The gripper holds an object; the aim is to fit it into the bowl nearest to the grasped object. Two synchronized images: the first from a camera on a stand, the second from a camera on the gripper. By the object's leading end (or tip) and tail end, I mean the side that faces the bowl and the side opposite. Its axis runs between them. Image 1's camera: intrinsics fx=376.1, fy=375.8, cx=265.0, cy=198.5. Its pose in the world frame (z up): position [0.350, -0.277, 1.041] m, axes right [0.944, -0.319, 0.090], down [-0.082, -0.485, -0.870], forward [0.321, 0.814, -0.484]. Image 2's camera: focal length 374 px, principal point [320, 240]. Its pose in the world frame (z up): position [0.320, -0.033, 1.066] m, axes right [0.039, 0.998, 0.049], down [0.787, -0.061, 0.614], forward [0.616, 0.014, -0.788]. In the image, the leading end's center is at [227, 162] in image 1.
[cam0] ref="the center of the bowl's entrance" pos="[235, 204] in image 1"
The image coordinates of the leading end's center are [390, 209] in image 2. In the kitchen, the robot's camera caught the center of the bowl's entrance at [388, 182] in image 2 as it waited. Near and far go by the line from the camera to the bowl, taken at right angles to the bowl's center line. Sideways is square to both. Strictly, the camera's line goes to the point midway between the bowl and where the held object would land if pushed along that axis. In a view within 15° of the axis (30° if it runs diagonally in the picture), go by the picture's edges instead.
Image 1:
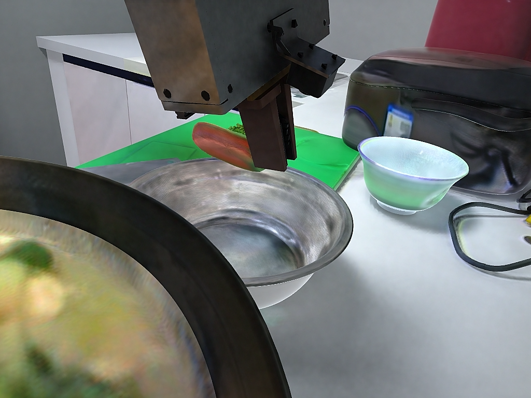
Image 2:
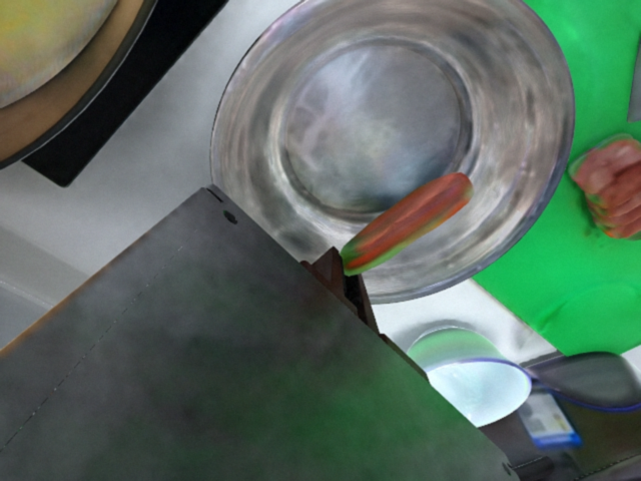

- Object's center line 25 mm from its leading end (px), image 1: [232, 134]
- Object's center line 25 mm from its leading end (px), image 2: [398, 244]
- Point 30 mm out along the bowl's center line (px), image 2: [399, 208]
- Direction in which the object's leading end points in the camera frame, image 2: [-0.01, -0.69, 0.72]
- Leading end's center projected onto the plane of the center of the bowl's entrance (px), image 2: [374, 166]
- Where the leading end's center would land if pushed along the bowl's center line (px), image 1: [225, 211]
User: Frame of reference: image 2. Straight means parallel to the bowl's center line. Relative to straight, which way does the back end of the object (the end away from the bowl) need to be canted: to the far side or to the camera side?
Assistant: Camera side
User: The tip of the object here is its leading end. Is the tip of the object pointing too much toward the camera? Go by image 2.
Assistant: Yes
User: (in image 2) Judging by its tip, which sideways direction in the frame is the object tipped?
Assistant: Right
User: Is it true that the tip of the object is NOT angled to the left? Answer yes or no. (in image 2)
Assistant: yes
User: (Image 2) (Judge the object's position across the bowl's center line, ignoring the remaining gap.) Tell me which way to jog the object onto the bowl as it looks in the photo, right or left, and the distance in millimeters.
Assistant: Right, 4 millimeters
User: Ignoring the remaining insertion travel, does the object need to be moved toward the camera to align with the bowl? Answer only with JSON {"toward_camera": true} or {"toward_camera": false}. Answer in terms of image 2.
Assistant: {"toward_camera": false}
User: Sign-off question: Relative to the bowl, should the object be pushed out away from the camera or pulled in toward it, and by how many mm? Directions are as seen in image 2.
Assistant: Out away from the camera, 14 mm
